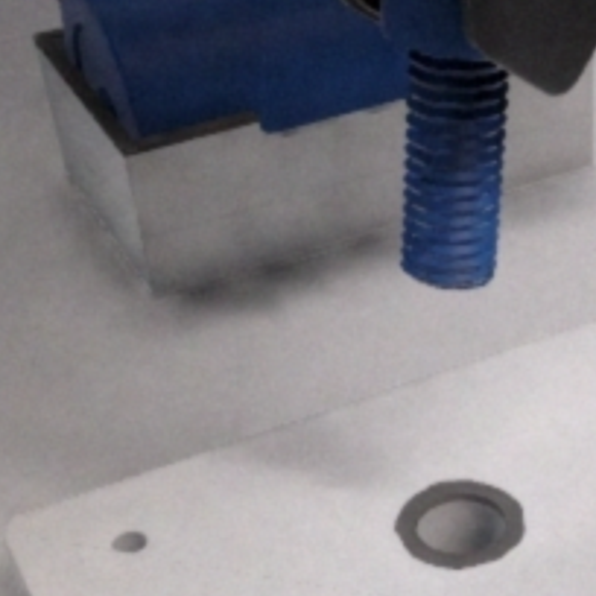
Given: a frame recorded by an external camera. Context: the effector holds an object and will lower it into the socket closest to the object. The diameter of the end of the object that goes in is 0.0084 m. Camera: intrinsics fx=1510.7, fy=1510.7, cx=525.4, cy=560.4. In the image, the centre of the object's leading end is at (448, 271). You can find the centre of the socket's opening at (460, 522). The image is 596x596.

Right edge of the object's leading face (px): (496, 274)
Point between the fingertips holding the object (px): (454, 48)
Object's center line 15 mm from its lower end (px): (459, 100)
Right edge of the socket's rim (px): (506, 520)
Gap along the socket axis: 26.4 mm
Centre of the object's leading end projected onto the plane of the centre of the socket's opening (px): (462, 502)
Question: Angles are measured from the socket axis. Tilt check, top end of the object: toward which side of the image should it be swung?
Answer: Left
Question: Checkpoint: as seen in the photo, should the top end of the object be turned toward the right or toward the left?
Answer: left
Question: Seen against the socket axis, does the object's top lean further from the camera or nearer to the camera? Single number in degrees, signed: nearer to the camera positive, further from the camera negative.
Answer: -7
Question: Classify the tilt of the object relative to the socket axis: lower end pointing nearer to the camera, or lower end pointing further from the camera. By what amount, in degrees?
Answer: Nearer, 7°
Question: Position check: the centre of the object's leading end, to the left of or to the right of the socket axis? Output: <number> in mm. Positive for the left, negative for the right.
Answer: -0.3
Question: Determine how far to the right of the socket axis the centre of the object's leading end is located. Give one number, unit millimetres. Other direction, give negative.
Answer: +0.3
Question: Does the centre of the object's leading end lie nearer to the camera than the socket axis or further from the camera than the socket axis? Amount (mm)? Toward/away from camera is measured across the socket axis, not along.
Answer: Further, 3.0 mm
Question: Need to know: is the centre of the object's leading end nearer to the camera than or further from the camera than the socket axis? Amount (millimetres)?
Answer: Further, 3.0 mm
